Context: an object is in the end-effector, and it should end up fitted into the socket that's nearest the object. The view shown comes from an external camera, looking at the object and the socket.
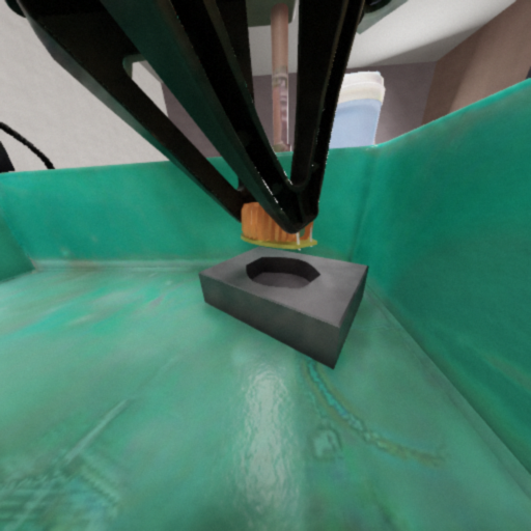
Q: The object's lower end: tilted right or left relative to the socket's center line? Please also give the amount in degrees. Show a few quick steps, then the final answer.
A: Lower end at (275,241)
10 mm back along its center line: (276,218)
If it were straight, that would be at (274,218)
The difference has a component of 2.0 px right
At about 2.34 px/mm, that's 2.0 / 2.34 = 0.9 mm
Its back end leans asin(0.9 / 10) = 5° that way, so its lower end points left
Answer: Left, 5 degrees
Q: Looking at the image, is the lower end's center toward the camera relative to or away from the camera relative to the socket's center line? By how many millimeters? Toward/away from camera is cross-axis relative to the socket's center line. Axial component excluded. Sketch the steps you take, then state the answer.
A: Lower end at (275,241), socket at (280,269)
Gap along the axis ≈ 13.2 mm
Pushed straight in, it lands at (275,267)
Its miss has a component of 2.1 px away from the camera
Scale that way ≈ 0.89 px/mm
Offset = 2.1 / 0.89 = 2.4 mm
Answer: Away, 2.4 mm
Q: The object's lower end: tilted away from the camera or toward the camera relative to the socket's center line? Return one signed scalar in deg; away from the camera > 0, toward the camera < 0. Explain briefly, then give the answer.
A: If it were straight, the object would be seen about 74° from end-on
It's seen about 79° from end-on
Its back end leans 79 - 74 = 5° away from the camera, so its lower end points toward the camera
Answer: -5
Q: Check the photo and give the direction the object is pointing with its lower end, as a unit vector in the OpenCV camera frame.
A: [-0.04, 0.94, 0.33]
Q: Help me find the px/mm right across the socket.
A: 2.2
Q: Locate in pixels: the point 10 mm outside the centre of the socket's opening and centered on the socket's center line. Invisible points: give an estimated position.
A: (280,249)
